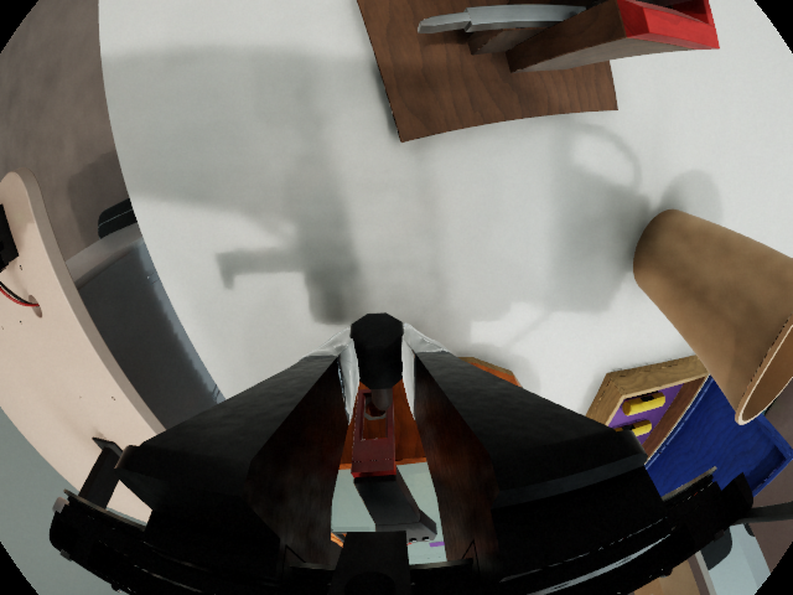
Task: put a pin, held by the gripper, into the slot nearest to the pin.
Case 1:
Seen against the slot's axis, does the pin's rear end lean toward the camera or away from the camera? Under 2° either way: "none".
toward
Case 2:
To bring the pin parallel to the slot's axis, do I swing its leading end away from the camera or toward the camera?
toward
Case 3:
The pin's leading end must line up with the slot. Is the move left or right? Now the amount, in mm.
left, 4.7 mm
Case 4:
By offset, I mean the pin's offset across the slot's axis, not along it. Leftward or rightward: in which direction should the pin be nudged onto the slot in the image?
Leftward
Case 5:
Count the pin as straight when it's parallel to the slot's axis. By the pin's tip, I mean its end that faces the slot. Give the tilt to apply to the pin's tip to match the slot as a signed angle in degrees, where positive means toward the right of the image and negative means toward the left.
+7°
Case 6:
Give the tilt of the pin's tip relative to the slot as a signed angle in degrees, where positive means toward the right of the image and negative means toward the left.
-7°
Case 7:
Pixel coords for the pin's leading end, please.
(383,405)
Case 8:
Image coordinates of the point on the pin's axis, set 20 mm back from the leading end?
(380,374)
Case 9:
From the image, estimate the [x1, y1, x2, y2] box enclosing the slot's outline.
[360, 391, 386, 439]
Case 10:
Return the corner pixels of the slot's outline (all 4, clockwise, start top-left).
(363,394), (386,391), (386,436), (360,439)
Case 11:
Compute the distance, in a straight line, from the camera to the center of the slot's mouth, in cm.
13.6 cm
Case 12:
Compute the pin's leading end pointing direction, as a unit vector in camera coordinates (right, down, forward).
[0.02, 0.81, 0.59]
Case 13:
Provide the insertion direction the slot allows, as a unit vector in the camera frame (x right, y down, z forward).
[0.19, 0.85, 0.49]
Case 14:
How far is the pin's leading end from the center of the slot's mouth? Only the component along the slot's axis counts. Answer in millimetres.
4.0 mm
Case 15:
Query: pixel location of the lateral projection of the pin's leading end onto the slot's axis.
(371,408)
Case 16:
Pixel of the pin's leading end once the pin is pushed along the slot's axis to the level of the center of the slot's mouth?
(385,411)
